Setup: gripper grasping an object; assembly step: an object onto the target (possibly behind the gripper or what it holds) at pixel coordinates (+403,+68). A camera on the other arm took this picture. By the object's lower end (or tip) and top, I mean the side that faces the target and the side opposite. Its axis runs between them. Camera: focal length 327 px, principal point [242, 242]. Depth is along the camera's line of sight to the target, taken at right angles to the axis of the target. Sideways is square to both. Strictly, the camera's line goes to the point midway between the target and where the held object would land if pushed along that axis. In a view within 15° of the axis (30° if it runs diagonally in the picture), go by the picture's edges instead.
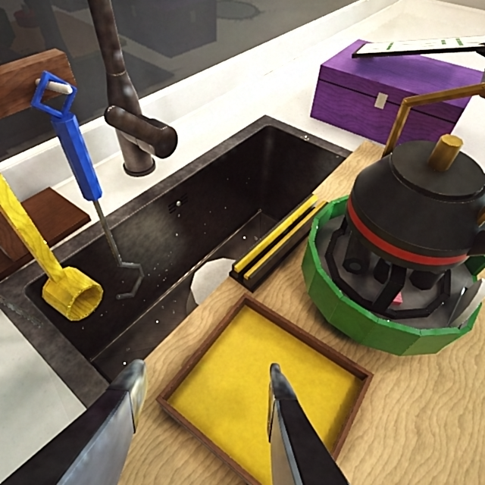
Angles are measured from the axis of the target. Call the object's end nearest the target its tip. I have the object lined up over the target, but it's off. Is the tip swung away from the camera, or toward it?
Toward the camera.
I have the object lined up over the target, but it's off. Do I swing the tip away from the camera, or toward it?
Away from the camera.
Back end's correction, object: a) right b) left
a
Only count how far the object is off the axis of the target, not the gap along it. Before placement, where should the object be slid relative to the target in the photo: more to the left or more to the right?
It should be slid more to the left.
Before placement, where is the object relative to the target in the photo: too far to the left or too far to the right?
It's too far to the right.
